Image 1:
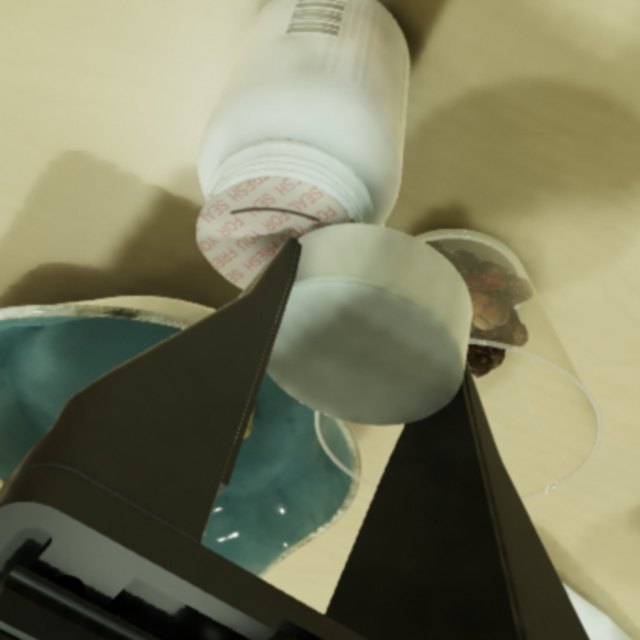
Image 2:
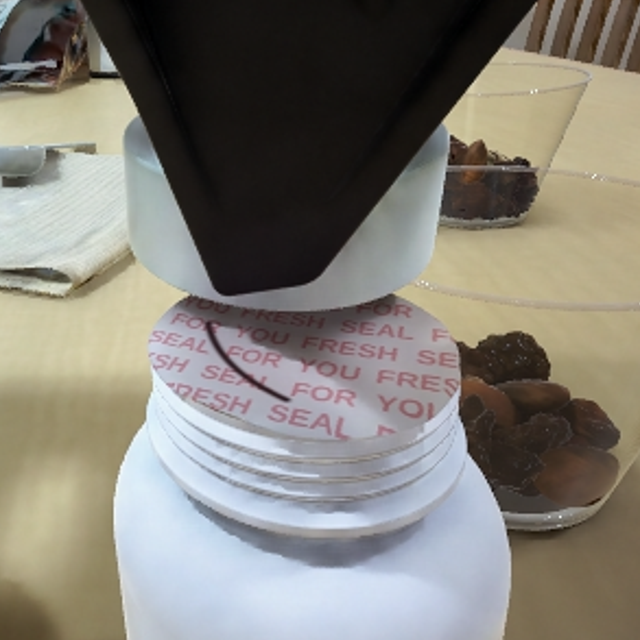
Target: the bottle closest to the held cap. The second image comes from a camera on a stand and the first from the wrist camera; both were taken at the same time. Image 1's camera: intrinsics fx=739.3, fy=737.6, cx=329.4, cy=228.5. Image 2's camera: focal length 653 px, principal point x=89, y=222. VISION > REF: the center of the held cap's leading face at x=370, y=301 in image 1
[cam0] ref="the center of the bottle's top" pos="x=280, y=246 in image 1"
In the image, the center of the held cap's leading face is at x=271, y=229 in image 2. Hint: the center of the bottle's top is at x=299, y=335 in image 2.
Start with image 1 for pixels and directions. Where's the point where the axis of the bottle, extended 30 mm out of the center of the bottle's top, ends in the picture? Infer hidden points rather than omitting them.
x=253, y=351
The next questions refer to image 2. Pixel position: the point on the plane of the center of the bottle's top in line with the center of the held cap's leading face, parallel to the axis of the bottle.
x=272, y=261
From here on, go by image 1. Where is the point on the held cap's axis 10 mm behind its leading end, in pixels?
x=361, y=334
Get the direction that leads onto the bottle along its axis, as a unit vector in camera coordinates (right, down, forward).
[0.12, -0.65, 0.75]
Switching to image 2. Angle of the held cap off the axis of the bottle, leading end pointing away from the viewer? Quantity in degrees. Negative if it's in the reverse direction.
+6
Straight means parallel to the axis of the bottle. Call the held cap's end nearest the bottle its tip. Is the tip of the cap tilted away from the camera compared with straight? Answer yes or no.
yes
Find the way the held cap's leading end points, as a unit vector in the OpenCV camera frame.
[0.09, 0.89, 0.45]
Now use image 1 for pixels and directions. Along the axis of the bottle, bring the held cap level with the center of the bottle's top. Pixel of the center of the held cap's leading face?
x=372, y=284
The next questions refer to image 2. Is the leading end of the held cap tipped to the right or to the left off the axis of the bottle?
Left
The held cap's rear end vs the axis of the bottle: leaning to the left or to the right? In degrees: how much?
3° right
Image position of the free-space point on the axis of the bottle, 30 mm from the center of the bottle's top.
x=300, y=94
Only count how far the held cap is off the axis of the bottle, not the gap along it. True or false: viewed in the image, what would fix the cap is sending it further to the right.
True
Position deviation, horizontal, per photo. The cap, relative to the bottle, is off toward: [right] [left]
Left
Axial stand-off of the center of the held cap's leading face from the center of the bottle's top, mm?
5.3 mm
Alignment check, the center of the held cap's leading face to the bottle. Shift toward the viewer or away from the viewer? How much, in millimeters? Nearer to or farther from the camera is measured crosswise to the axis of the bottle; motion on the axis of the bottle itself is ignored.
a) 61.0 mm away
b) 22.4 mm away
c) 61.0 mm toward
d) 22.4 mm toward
d
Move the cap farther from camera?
No
